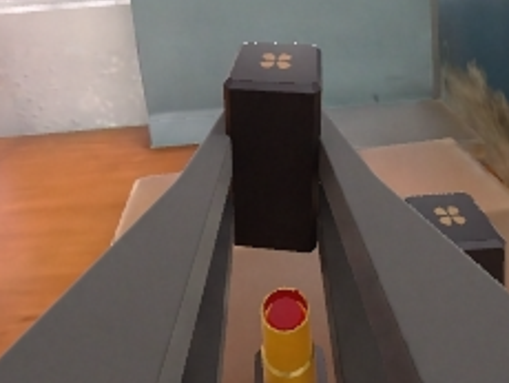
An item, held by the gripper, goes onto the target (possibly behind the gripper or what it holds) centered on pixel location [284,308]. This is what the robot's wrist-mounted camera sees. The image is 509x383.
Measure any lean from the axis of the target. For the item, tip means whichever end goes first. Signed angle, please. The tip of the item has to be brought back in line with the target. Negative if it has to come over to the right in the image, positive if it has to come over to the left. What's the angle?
-3.5°
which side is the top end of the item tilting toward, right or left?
right
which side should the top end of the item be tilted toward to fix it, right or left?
left
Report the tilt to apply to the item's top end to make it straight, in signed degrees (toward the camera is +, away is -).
-10.5°
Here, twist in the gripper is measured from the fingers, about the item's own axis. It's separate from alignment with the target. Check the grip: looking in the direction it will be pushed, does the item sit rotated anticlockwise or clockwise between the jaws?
It sits rotated clockwise between the jaws.
